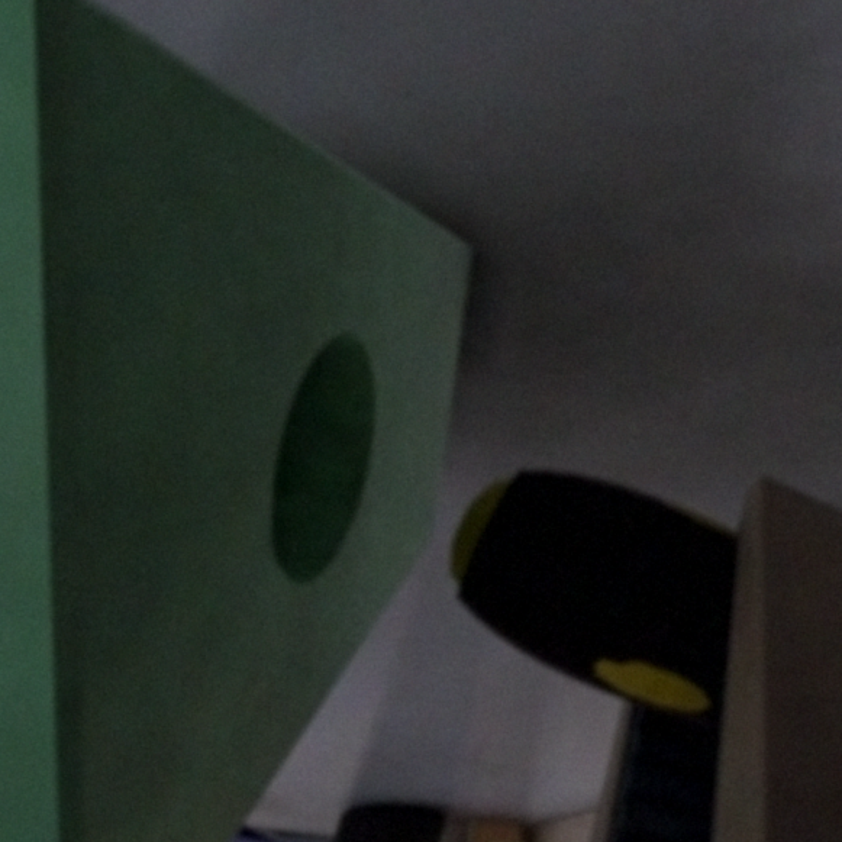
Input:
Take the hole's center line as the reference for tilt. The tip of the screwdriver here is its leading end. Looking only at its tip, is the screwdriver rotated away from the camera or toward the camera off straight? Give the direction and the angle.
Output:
Away from the camera, 2°
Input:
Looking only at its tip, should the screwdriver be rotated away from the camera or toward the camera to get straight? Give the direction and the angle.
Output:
Toward the camera, 2°
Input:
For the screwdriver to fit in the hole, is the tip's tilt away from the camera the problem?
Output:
Yes
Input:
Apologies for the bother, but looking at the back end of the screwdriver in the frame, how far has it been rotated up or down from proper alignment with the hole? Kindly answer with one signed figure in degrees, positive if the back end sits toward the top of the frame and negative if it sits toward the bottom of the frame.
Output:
-15°
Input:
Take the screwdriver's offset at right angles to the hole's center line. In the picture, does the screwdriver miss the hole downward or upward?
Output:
It misses downward in the picture.
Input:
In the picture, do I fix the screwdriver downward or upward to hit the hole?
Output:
Fix it upward in the picture.
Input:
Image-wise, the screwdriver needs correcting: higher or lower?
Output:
Higher
